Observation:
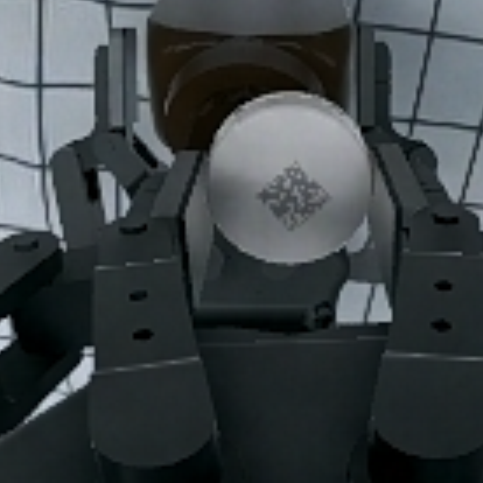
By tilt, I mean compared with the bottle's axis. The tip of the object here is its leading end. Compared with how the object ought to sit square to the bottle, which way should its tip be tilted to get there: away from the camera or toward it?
Toward it
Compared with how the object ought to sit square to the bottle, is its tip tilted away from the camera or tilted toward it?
Away from the camera
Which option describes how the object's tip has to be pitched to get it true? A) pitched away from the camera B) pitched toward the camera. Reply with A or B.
B
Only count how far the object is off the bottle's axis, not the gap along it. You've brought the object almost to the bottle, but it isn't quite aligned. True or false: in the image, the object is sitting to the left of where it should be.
False
